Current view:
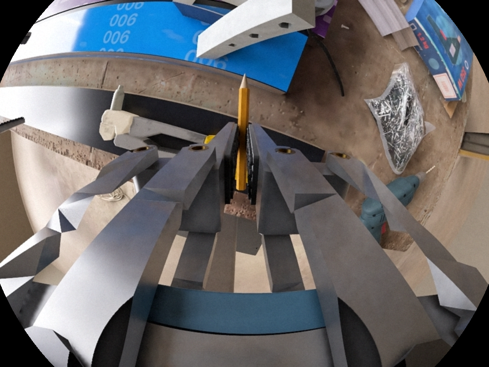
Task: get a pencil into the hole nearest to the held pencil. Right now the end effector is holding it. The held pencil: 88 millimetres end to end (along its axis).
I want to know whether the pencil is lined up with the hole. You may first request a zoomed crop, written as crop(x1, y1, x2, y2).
crop(200, 0, 320, 120)
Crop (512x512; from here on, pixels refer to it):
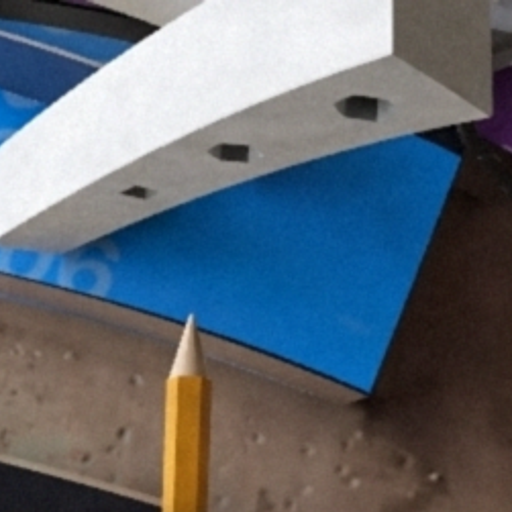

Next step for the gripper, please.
Tilt the pencil's back end 5° away from the camera, pivoting on its leading end. Move the pencil 5.8 mm right and 9.6 mm away from the camera. Then slide it straight in.

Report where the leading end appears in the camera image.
(192, 314)

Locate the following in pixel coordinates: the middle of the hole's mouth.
(235, 153)

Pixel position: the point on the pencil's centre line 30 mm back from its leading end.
(185, 482)

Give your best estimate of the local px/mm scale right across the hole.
5.5

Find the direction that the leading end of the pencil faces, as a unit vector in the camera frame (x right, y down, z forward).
[0.03, -0.95, -0.32]

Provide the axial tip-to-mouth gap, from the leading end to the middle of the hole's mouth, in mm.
35.7 mm

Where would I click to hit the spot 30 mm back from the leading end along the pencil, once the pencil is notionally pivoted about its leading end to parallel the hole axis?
(182, 482)

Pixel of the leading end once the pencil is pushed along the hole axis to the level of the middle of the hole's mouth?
(203, 131)
